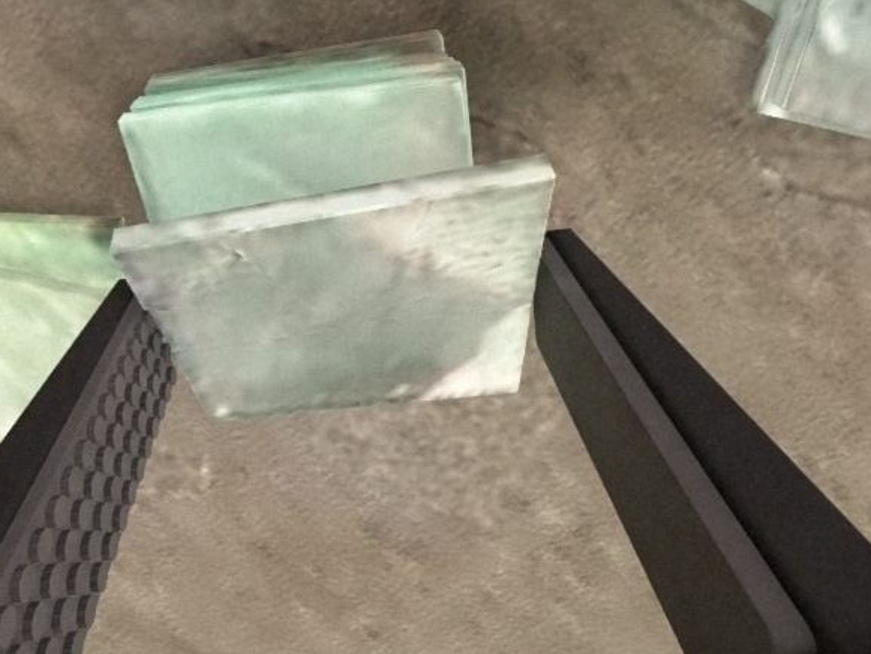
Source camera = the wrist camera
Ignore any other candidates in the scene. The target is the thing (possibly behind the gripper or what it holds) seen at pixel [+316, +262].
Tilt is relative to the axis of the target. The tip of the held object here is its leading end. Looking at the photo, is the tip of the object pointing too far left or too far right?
It's pointing too far left.

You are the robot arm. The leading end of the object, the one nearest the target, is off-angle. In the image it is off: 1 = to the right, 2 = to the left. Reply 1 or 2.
2

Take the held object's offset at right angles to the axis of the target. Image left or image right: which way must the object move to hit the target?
Image left

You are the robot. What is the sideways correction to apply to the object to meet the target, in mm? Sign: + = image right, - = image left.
-4.7 mm

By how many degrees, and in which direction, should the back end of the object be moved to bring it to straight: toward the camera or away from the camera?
20°, toward the camera
